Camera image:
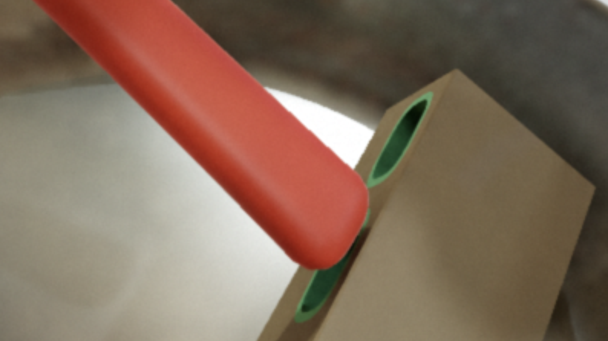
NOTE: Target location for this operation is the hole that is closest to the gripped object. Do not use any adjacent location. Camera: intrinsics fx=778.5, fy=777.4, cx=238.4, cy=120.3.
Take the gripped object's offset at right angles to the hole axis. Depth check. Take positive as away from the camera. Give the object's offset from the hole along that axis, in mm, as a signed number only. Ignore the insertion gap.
-5.4
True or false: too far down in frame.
False
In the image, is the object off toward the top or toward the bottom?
Top
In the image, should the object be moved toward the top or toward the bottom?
Bottom
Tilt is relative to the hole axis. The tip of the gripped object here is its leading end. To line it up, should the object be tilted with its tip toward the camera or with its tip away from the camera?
Tilt it 3.6° with its tip toward the camera.
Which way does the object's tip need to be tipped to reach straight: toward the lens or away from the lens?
Toward the lens, by 3.6°.
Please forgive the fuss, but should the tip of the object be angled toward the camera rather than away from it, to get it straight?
Yes
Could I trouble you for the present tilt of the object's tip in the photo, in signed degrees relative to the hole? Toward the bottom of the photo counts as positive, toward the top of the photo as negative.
+4.8°
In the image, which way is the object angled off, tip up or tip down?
Tip down
